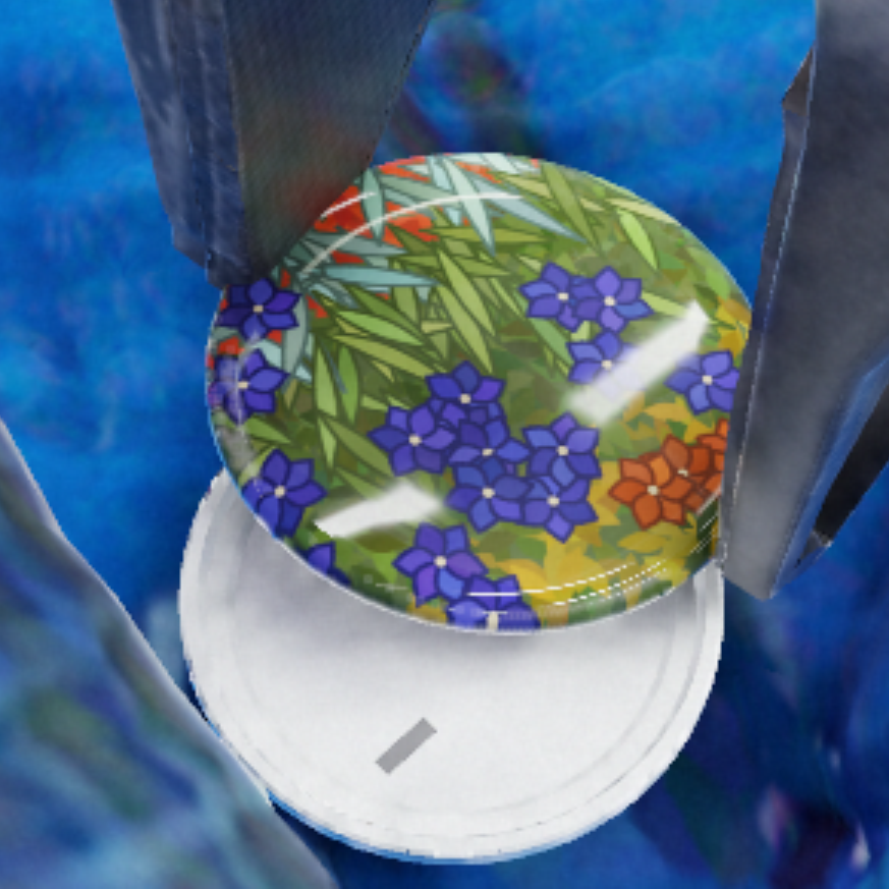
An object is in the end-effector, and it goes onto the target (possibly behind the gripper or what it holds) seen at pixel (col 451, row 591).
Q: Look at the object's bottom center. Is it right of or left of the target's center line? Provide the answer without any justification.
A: right
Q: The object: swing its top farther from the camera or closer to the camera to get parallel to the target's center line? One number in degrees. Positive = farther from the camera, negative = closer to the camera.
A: -9
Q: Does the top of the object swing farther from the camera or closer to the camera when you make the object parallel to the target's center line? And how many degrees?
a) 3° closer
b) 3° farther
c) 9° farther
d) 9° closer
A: d
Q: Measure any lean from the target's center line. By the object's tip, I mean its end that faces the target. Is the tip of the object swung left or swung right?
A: It's swung left.
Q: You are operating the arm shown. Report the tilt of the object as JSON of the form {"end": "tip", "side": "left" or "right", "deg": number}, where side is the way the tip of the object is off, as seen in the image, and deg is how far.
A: {"end": "tip", "side": "left", "deg": 4}
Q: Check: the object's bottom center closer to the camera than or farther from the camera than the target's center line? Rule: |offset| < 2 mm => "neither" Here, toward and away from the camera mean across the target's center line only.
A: farther
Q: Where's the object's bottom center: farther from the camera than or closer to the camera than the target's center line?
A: farther
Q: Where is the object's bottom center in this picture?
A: (490, 390)
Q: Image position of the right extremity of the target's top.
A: (726, 610)
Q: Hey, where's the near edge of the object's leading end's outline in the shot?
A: (478, 637)
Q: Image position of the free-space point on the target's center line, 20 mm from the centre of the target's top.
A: (457, 479)
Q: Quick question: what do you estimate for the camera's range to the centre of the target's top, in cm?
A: 24.1 cm
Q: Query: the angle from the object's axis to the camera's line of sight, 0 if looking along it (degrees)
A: 36
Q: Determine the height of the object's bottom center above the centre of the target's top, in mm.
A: 8.9
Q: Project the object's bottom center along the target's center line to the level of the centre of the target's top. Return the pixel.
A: (486, 441)
